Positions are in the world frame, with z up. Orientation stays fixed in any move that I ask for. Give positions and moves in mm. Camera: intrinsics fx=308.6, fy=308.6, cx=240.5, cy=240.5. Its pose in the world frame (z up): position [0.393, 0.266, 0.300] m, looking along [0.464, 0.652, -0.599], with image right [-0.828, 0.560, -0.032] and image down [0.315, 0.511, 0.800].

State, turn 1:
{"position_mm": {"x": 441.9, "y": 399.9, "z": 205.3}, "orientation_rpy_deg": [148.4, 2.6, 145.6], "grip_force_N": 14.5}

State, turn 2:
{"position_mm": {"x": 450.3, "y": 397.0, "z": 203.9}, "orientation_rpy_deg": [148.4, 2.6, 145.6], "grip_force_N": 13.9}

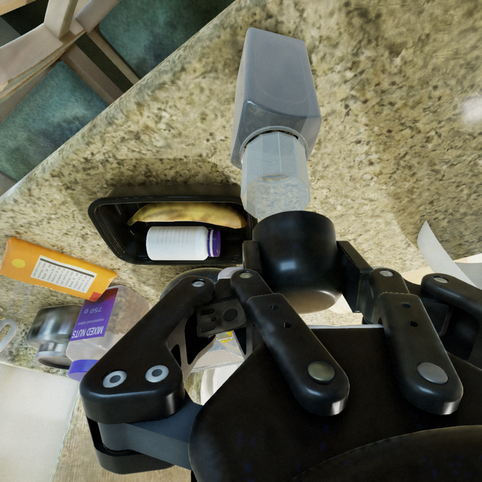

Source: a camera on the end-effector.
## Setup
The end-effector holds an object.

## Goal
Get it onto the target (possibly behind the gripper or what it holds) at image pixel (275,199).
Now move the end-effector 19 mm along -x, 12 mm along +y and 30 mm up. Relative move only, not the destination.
{"x": -19.0, "y": 12.0, "z": 30.0}
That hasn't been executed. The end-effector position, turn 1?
{"x": 441.9, "y": 399.9, "z": 205.3}
